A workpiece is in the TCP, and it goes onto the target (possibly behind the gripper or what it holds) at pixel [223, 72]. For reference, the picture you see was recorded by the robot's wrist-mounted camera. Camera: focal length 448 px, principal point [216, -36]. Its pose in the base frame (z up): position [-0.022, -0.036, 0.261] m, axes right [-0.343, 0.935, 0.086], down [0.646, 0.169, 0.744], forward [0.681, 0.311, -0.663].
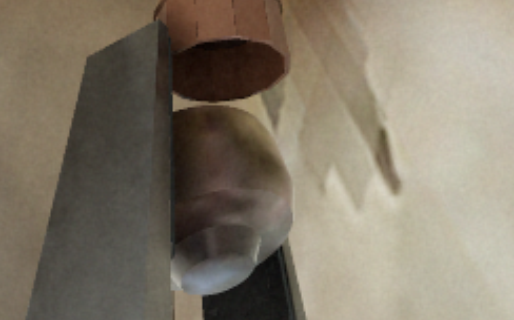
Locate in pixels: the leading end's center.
[193, 162]
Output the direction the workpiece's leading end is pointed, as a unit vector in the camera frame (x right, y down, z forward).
[-0.24, -0.51, 0.83]
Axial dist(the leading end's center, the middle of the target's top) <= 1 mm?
No
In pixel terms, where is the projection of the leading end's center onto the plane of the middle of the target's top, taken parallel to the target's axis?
[189, 87]
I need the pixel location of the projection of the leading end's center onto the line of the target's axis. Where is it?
[232, 149]
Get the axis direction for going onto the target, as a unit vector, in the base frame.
[0.00, 0.00, -1.00]
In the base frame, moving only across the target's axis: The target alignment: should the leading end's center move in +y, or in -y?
+y
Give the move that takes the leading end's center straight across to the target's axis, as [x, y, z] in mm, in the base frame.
[-9.8, 6.7, 0.0]
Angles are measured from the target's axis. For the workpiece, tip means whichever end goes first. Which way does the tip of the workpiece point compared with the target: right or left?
Left
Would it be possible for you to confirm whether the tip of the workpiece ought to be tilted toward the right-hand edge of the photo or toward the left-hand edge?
It ought to be tilted toward the right-hand edge.
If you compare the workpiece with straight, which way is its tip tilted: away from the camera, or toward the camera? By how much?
Away from the camera, 16 degrees
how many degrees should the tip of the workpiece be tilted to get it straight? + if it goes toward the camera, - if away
+16°
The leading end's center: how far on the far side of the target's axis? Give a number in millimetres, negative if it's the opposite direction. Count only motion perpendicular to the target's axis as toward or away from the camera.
6.7
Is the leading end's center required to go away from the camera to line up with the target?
No
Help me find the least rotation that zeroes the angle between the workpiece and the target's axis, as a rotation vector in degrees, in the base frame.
[3, 19, 0]
